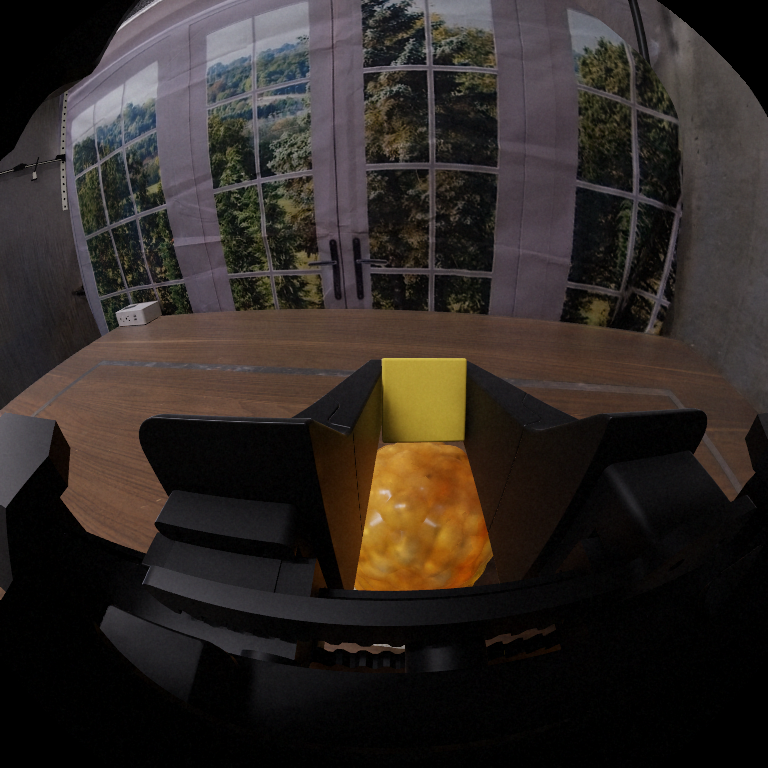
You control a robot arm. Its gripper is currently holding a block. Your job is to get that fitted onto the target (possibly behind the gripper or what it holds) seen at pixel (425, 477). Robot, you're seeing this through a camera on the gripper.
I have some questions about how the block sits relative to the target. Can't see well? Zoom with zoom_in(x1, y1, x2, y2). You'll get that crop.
zoom_in(320, 350, 550, 580)
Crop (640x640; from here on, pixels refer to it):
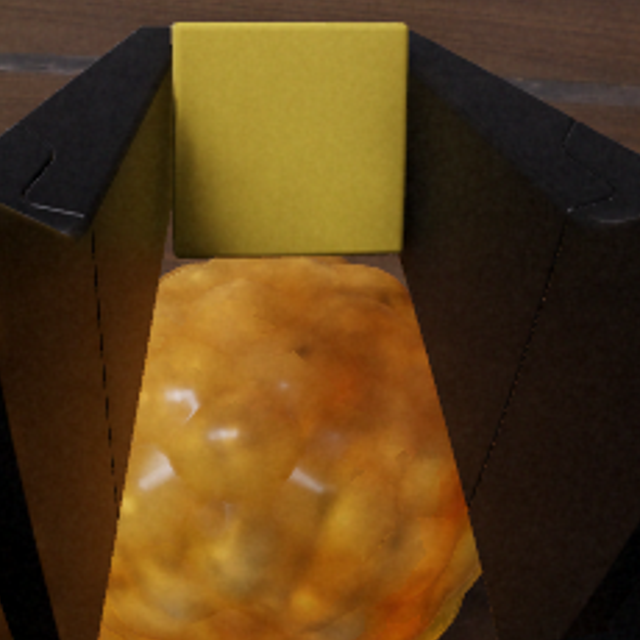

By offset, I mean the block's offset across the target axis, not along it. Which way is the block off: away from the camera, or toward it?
toward

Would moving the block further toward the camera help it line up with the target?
No

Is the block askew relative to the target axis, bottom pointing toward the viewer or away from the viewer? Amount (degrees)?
27.3° toward

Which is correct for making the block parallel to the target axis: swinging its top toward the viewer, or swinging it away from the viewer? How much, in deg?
27.3° toward

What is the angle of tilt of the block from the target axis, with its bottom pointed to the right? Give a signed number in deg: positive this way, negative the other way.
2.1

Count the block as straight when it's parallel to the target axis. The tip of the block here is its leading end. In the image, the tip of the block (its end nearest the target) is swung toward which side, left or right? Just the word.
right

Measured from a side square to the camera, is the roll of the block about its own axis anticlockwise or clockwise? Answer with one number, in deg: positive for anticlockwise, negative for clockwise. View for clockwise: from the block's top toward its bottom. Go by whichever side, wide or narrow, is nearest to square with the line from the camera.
7.3

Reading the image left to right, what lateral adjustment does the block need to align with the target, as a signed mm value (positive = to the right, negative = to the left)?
+3 mm

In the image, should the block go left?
No
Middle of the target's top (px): (292, 354)
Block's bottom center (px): (276, 232)
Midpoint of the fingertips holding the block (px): (257, 67)
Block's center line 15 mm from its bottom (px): (278, 106)
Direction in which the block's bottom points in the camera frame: [0.00, 1.00, 0.07]
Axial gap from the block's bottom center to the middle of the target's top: 31 mm
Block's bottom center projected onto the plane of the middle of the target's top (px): (267, 401)
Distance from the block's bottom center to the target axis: 10 mm
